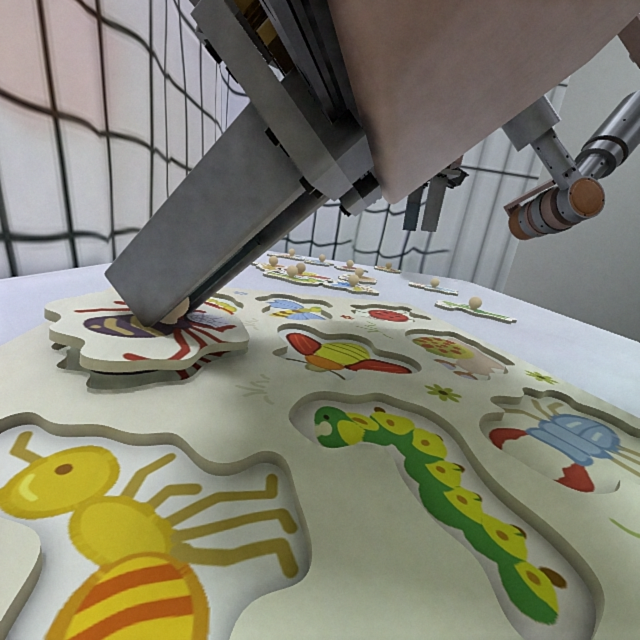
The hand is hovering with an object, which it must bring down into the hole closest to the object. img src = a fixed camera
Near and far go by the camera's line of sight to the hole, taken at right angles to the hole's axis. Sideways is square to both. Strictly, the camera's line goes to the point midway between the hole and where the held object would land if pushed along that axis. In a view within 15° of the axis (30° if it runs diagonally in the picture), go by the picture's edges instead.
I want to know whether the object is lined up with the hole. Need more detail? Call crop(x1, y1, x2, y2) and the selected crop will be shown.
crop(0, 210, 390, 600)
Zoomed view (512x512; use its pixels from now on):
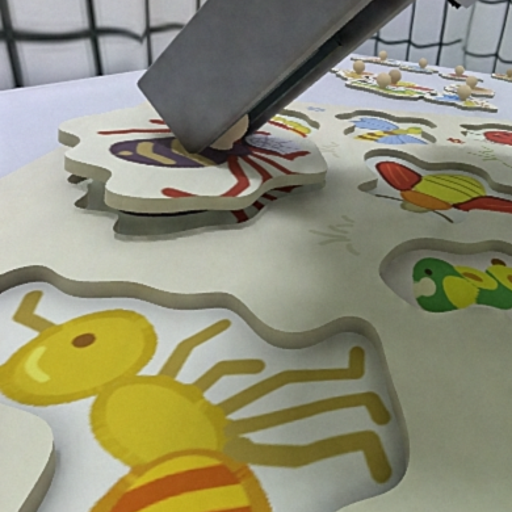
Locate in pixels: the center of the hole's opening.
[212, 177]
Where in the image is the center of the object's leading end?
[209, 157]
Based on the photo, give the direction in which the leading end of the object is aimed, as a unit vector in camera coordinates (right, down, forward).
[-0.28, 0.92, 0.28]
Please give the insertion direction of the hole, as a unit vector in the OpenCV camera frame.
[-0.14, 0.95, 0.28]
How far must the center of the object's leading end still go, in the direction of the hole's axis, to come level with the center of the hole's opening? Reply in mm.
7.7 mm
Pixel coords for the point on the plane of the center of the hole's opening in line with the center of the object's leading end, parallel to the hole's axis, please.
[209, 182]
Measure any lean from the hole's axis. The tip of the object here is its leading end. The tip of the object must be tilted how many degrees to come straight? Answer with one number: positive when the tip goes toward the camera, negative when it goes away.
+4°
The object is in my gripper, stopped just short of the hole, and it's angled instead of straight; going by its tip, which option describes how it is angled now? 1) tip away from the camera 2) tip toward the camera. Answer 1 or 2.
1
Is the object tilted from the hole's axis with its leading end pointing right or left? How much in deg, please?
left, 7°
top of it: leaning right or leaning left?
right
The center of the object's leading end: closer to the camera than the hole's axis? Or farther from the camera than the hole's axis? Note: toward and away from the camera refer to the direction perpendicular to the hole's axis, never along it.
closer
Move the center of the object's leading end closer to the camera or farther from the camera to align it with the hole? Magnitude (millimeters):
farther, 3.7 mm
